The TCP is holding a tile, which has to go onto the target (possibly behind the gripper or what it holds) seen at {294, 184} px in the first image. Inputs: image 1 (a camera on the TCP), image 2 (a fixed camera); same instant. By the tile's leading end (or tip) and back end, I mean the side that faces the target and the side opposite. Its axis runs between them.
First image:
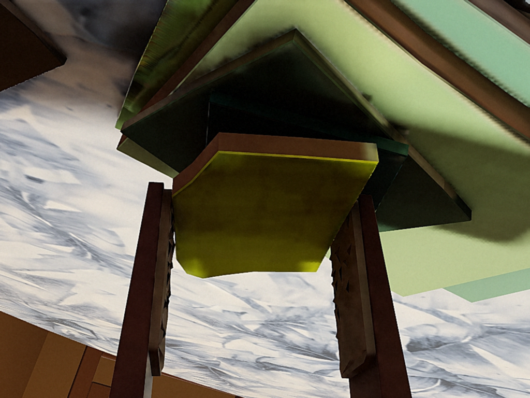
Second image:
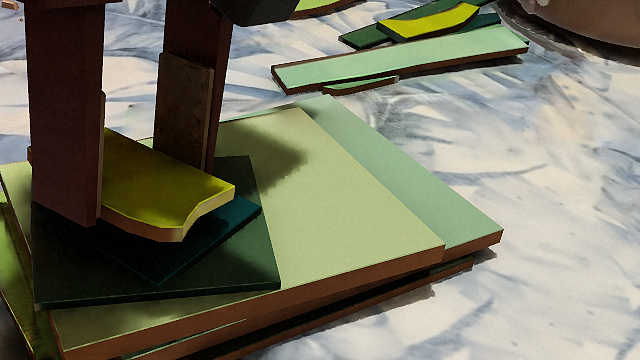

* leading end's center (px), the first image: (256, 214)
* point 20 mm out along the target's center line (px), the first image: (279, 250)
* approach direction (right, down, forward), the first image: [0.22, -0.87, 0.45]
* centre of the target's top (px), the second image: (151, 207)
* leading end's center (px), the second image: (128, 187)
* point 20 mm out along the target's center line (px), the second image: (149, 159)
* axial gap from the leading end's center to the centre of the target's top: 12 mm
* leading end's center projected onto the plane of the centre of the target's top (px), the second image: (130, 216)
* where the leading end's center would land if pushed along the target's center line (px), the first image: (266, 174)
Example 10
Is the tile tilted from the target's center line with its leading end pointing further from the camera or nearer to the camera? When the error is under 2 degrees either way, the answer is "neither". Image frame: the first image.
further
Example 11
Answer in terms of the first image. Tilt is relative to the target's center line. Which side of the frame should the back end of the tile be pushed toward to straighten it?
Left
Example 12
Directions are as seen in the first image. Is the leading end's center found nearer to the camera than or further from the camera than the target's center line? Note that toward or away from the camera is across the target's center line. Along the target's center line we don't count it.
nearer
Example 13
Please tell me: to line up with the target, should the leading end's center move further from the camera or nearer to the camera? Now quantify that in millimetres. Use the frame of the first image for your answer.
further, 2 mm
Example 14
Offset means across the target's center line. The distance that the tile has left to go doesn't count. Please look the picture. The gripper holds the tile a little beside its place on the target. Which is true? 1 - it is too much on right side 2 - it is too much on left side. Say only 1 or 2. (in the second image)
2
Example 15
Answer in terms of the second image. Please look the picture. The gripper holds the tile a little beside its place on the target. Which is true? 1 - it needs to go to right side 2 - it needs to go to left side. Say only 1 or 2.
1
